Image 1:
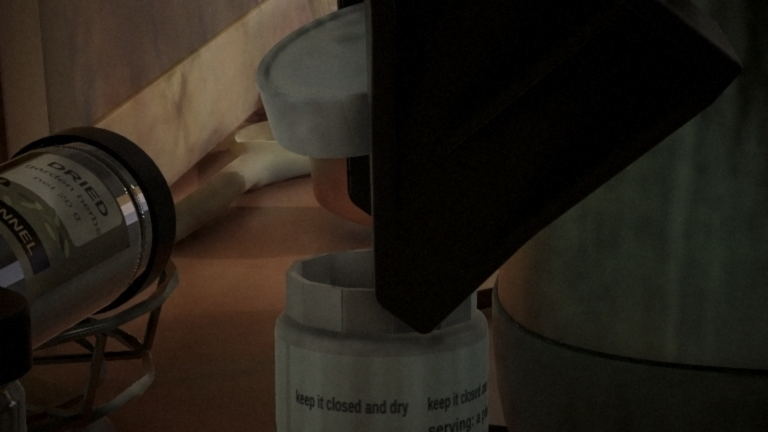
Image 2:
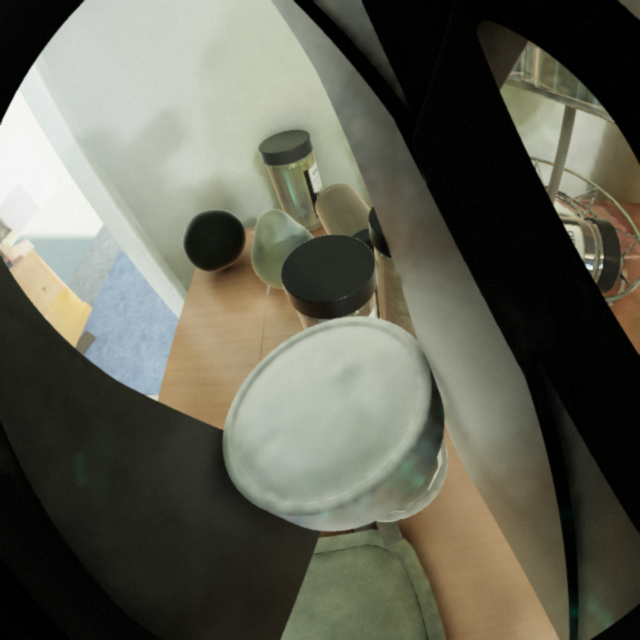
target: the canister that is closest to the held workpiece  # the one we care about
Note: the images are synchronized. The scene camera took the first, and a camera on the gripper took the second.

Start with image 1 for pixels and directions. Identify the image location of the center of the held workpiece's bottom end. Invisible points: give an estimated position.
(382, 102)

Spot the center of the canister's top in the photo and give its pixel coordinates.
(381, 269)

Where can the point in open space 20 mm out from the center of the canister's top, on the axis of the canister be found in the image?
(381, 164)

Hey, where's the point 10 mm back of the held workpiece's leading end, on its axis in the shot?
(368, 54)

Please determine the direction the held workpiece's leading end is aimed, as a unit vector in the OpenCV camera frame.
[0.26, 0.86, 0.44]

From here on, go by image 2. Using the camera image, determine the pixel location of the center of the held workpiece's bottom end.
(341, 430)

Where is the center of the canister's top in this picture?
(386, 453)

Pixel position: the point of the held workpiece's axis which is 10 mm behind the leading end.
(318, 405)

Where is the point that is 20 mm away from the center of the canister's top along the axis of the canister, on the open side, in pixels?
(386, 436)

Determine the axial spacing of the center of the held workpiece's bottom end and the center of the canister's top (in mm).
33.1 mm

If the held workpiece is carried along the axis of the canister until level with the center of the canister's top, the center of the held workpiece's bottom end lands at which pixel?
(356, 461)

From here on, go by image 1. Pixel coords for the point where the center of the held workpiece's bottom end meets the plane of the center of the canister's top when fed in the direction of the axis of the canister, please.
(383, 280)

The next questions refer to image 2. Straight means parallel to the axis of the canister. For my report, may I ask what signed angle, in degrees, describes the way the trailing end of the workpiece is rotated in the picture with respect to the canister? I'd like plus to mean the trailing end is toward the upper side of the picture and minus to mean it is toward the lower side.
+13°

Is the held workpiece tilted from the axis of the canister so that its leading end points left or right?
right

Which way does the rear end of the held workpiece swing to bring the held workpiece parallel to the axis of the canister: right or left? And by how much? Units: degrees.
right, 16°

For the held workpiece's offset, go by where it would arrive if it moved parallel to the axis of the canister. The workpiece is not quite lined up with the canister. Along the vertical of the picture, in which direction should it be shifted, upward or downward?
Upward

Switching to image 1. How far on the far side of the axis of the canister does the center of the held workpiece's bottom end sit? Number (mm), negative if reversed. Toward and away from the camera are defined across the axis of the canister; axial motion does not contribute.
-9.3

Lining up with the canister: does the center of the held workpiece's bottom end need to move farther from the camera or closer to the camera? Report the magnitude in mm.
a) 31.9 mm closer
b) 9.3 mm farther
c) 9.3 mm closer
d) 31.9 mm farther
b
